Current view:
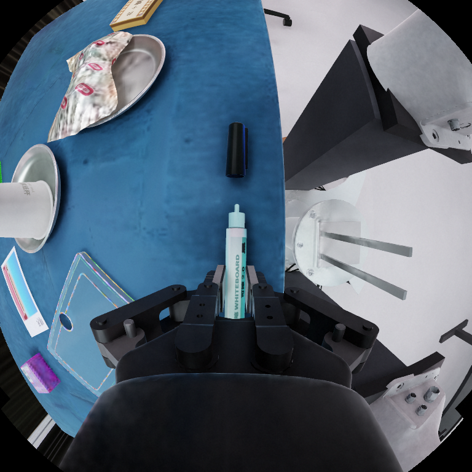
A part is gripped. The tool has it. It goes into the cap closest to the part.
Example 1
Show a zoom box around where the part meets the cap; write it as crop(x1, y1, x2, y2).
crop(180, 170, 290, 280)
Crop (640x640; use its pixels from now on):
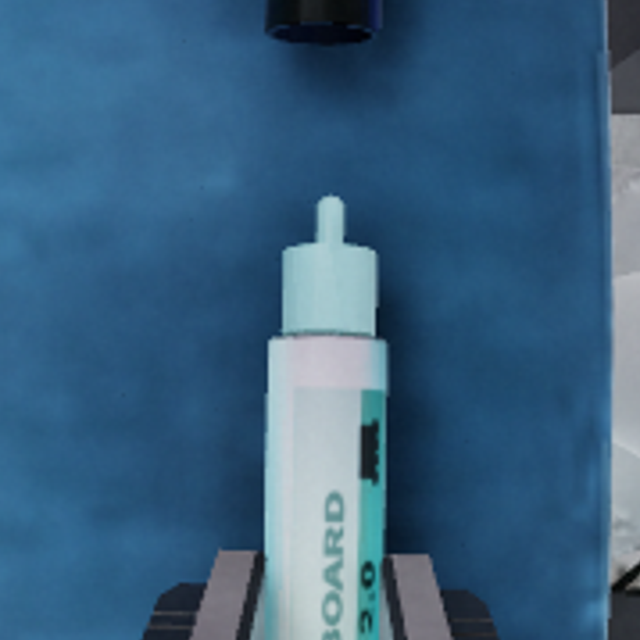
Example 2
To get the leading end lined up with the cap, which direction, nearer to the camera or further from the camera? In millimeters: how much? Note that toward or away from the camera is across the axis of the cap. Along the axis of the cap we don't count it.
Hard to tell from this view: probably between 3.0 mm nearer and 8.0 mm further. A closer look or another angle would help.
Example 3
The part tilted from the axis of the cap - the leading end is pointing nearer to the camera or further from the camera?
further
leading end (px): (331, 195)
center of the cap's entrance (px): (322, 34)
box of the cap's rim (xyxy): [272, 24, 371, 44]
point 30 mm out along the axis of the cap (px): (317, 248)
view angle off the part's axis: 77.2°
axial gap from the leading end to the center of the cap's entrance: 22.8 mm
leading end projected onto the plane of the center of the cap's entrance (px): (334, 32)
